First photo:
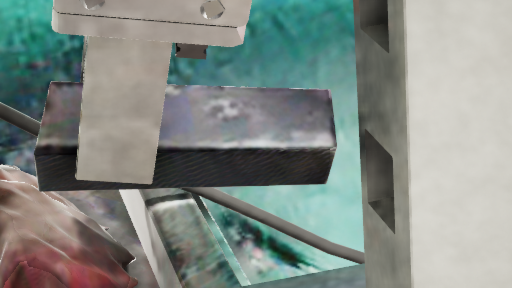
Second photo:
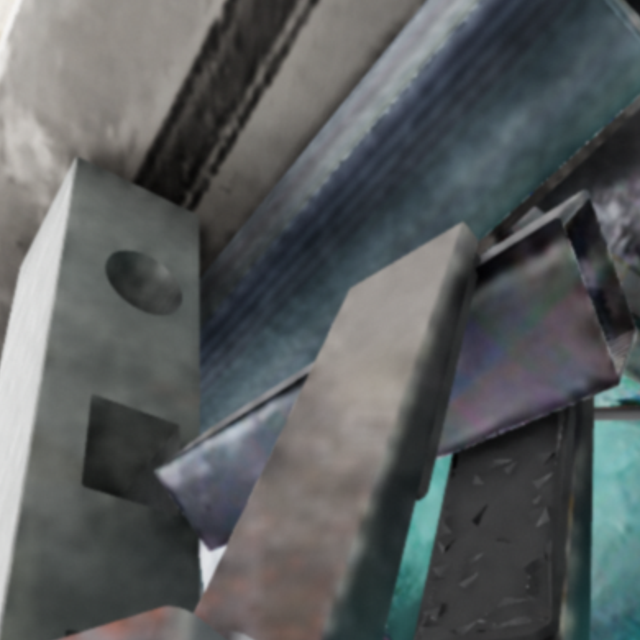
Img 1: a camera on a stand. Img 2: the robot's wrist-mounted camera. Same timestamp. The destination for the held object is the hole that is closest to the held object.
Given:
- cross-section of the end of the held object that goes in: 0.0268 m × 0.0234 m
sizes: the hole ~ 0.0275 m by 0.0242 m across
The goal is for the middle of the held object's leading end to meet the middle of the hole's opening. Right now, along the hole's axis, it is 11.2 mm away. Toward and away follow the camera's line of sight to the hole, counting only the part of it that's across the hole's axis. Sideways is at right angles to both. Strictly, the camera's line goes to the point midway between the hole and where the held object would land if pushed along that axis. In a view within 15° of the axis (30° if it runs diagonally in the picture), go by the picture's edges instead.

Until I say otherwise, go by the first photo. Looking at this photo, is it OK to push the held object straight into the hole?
No. Swing the held object's rear end 11 degrees toward the bottom of the picture and 8 degrees to the near side, pivoting on its leading end. Roll it 39 degrees counterclockwise, as seen from its rear end. Move the held object 16.9 mm toward the bottom of the picture and 7.5 mm to the near side. Then slide it straight in.
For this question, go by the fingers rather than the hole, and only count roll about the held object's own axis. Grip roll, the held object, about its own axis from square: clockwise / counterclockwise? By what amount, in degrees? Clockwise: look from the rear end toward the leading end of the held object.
21 degrees clockwise
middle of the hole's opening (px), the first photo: [379, 180]
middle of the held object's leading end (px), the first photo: [329, 137]
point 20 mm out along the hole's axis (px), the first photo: [321, 192]
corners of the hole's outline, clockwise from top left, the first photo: [364, 127], [392, 157], [395, 235], [367, 202]
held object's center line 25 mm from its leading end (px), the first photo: [253, 137]
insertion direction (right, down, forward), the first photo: [0.95, -0.19, 0.24]
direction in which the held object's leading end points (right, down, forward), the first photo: [1.00, 0.00, 0.09]
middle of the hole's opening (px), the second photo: [134, 453]
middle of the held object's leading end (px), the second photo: [211, 486]
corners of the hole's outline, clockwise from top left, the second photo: [91, 393], [180, 425], [178, 515], [81, 485]
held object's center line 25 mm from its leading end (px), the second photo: [292, 444]
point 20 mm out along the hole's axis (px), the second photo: [173, 404]
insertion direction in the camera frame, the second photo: [-0.52, 0.55, 0.66]
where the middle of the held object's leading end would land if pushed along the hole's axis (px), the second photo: [187, 510]
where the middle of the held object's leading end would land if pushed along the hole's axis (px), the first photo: [362, 131]
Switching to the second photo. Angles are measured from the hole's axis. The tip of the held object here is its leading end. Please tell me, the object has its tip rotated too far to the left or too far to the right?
Too far to the left.
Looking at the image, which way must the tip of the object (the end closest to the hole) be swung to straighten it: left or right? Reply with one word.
right
